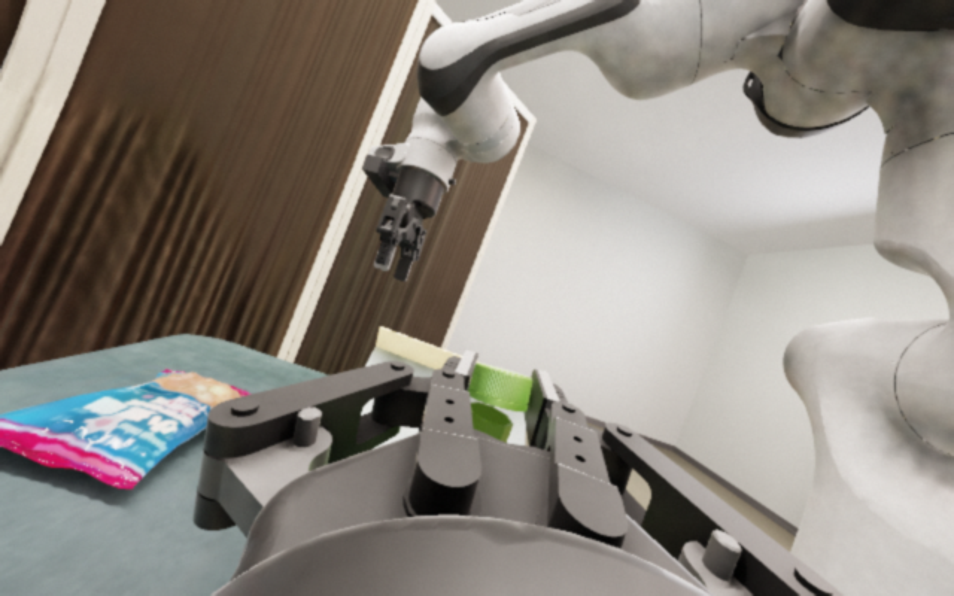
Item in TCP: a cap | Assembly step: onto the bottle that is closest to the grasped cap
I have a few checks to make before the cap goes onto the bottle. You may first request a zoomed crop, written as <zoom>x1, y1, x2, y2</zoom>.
<zoom>410, 340, 560, 490</zoom>
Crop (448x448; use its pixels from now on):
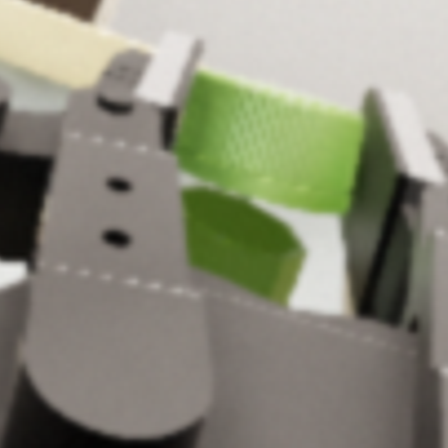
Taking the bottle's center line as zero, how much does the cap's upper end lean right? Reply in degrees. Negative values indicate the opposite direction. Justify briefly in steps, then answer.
Lower end at (257, 185)
10 mm back along its center line: (272, 124)
If it were straight, that would be at (279, 128)
The difference has a component of 8.3 px left
At about 6.09 px/mm, that's 8.3 / 6.09 = 1.4 mm
Its upper end leans asin(1.4 / 10) = 8° that way, so its lower end points right
Answer: -8
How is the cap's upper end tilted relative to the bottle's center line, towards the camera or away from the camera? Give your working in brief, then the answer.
If it were straight, the cap would be seen about 74° from end-on
It's seen about 82° from end-on
Its upper end leans 82 - 74 = 8° away from the camera, so its lower end points towards the camera
Answer: Away
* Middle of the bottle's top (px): (238, 219)
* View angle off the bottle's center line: 72°
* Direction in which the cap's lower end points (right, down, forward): [-0.26, 0.95, -0.17]
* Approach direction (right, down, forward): [-0.36, 0.93, -0.01]
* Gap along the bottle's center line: 7.1 mm
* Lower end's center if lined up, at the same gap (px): (254, 180)
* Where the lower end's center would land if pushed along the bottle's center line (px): (242, 225)
